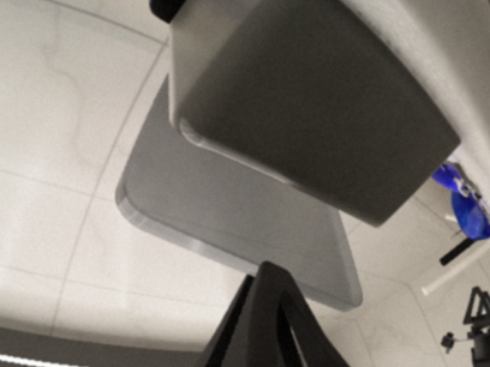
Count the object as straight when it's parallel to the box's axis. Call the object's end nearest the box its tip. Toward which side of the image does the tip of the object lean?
Right

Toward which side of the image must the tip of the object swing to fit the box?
Left

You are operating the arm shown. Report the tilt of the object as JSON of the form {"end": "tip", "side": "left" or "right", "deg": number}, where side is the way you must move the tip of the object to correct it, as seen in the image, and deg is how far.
{"end": "tip", "side": "left", "deg": 4}

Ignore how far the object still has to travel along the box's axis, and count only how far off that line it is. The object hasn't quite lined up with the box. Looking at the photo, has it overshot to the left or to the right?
It has overshot to the right.

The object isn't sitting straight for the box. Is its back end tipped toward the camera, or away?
Away

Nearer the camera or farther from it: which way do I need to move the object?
Farther from it.

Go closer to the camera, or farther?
Farther.

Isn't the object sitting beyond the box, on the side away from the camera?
No
